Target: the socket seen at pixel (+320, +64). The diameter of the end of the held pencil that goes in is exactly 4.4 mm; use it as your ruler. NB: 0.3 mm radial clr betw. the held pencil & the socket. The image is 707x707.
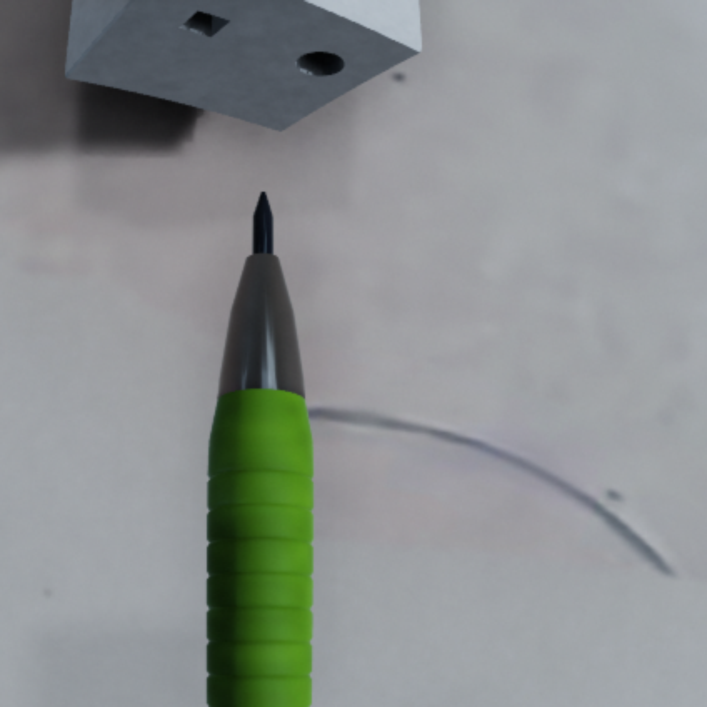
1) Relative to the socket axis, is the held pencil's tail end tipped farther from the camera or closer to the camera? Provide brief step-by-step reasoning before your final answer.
If it were straight, the held pencil would be seen about 64° from end-on
It's seen about 59° from end-on
Its tail end leans 64 - 59 = 5° closer to the camera, so its leading end points farther from the camera
Answer: closer
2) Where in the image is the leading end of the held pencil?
(263,192)
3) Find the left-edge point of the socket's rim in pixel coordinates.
(295,63)
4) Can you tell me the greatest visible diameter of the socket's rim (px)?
49 px
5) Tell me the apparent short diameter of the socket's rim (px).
24 px
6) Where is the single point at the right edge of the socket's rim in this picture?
(344,64)
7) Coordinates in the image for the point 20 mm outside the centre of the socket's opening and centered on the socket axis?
(321,215)
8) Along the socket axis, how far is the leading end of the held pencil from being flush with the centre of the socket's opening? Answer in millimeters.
18.4 mm
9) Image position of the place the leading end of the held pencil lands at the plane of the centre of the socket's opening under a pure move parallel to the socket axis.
(264,52)
